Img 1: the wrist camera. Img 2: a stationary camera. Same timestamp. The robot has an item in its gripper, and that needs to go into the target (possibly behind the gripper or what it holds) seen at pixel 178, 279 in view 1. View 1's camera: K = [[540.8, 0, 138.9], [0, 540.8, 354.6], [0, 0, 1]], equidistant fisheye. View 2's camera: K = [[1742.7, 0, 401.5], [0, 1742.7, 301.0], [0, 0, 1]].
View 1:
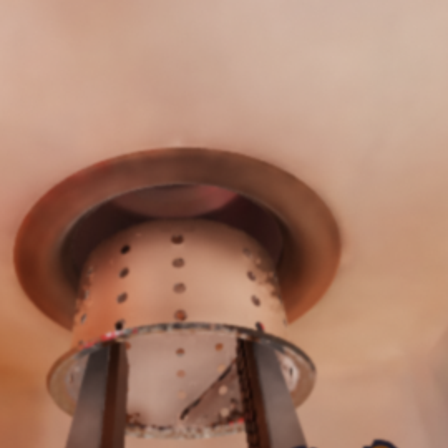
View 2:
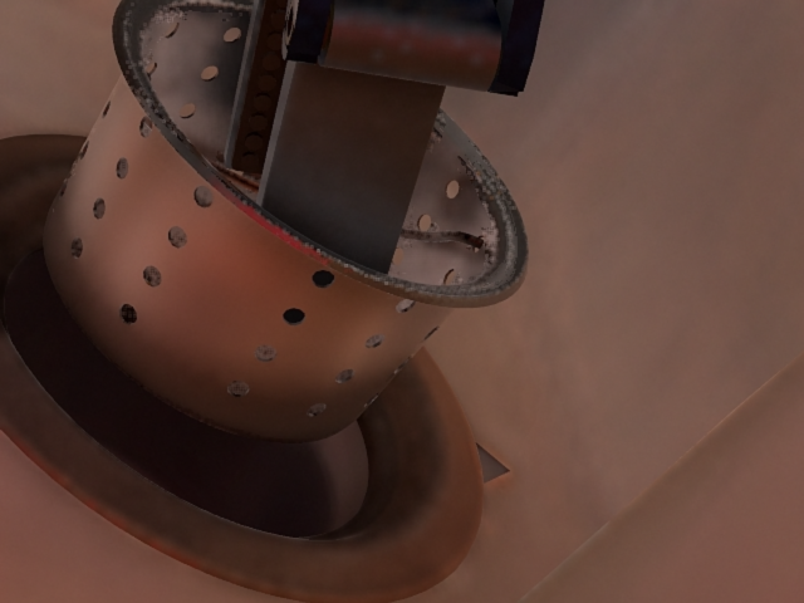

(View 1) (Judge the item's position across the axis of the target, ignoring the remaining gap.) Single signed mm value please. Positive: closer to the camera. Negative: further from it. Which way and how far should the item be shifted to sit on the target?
-5.8
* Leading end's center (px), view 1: (178, 278)
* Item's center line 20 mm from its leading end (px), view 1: (180, 330)
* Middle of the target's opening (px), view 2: (223, 341)
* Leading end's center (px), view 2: (205, 313)
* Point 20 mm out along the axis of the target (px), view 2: (281, 260)
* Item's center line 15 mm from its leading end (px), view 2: (248, 251)
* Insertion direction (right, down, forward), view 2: [-0.54, 0.71, 0.45]
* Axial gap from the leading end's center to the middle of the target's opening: 3.8 mm
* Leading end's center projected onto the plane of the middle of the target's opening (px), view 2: (194, 328)
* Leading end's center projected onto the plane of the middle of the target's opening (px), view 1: (178, 269)

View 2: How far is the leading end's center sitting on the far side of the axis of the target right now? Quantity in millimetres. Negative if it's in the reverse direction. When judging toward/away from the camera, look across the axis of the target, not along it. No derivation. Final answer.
-2.1

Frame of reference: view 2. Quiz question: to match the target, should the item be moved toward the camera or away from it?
Away from it
